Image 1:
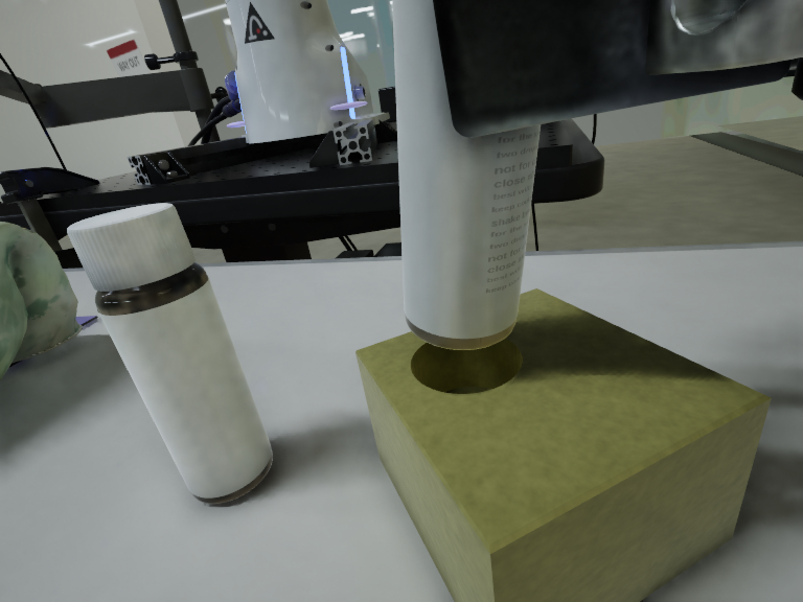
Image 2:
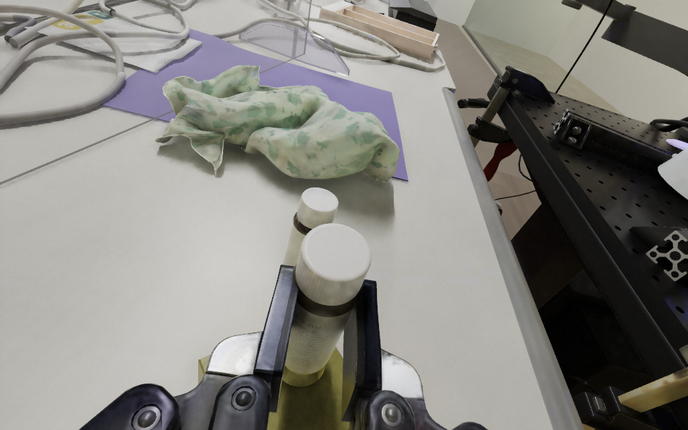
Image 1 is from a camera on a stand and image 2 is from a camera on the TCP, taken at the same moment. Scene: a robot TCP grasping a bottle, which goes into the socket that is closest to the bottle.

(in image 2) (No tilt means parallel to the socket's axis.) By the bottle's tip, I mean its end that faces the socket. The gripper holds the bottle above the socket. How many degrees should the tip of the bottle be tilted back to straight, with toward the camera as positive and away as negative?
+8°

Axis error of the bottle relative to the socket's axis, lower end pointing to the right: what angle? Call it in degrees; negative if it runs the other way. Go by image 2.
1
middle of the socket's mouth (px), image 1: (465, 359)
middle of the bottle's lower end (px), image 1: (459, 321)
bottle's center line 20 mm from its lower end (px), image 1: (462, 234)
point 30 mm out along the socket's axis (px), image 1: (452, 230)
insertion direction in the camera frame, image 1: [0.15, 0.90, 0.42]
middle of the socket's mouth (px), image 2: (299, 359)
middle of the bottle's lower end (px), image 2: (304, 348)
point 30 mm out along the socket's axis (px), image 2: (313, 326)
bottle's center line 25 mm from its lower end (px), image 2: (312, 325)
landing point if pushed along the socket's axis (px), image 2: (300, 358)
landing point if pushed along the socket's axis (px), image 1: (463, 358)
